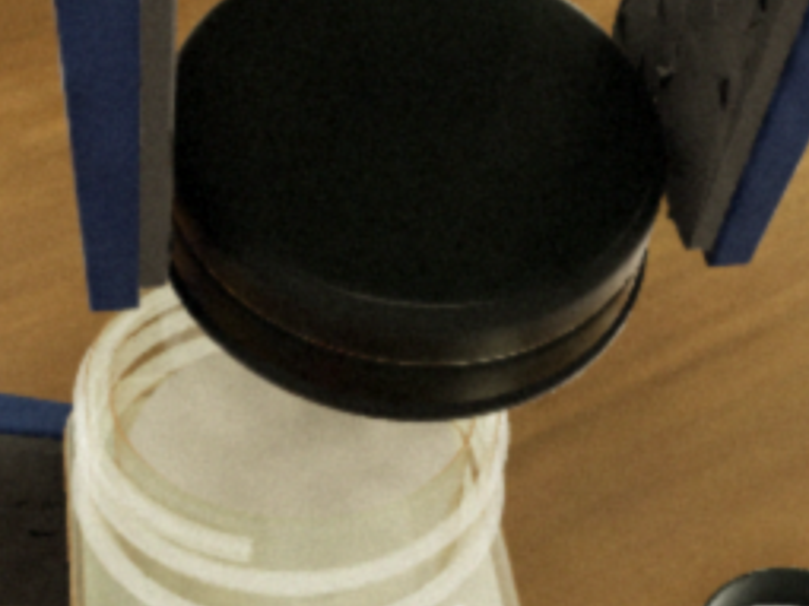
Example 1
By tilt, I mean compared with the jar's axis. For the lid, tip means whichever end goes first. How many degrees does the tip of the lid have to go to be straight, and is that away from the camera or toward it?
10.2°, toward the camera
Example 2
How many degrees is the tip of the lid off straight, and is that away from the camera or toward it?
10.2°, away from the camera
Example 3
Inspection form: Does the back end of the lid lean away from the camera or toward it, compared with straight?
The back end leans 10.2° toward the camera.
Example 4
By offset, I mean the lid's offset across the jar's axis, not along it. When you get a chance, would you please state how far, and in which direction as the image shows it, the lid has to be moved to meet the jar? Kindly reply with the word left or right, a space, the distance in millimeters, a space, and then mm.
left 8 mm
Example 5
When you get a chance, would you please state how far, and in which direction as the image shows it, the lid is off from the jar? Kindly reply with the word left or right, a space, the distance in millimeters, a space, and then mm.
right 8 mm
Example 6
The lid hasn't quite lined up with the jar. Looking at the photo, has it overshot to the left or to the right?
It has overshot to the right.
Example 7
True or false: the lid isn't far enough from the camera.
False
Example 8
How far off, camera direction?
6 mm too far from the camera.
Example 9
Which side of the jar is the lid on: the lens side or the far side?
the far side
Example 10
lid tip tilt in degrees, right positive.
-2.3
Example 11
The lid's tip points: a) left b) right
a
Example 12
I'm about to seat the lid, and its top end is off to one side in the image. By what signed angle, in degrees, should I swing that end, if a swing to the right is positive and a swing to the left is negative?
-2.3°
